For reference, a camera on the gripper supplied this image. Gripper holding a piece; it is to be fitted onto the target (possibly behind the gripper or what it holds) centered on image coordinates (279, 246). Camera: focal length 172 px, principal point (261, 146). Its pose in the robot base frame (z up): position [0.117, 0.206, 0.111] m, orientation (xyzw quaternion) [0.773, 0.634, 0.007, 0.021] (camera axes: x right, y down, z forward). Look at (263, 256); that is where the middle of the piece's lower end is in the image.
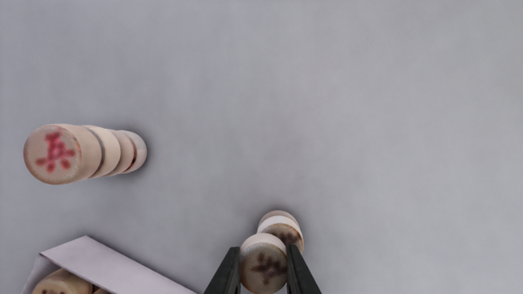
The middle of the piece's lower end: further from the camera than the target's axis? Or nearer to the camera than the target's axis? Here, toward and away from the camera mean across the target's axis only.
Further
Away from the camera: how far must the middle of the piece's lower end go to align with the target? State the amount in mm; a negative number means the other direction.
-3.8
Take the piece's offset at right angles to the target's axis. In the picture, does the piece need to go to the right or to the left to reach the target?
It needs to go to the right.
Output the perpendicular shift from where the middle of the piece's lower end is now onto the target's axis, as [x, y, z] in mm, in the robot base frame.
[-2.6, 9.6, 0.0]
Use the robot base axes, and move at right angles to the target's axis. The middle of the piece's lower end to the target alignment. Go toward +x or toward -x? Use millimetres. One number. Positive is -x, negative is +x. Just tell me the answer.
2.6
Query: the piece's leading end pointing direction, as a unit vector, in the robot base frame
[0.05, -0.01, -1.00]
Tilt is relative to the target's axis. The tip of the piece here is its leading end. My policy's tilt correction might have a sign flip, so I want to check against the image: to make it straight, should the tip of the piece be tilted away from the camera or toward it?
The tip should be tilted toward the camera.
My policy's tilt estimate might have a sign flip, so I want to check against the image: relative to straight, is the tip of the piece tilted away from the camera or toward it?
The tip is tilted away from the camera.
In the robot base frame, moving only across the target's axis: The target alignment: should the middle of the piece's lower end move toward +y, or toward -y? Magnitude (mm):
9.6 mm +y
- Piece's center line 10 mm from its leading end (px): (263, 269)
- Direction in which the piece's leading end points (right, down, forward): [0.02, 0.01, 1.00]
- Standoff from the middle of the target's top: 1.7 mm
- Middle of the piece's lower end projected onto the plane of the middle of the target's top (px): (263, 254)
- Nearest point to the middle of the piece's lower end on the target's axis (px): (280, 248)
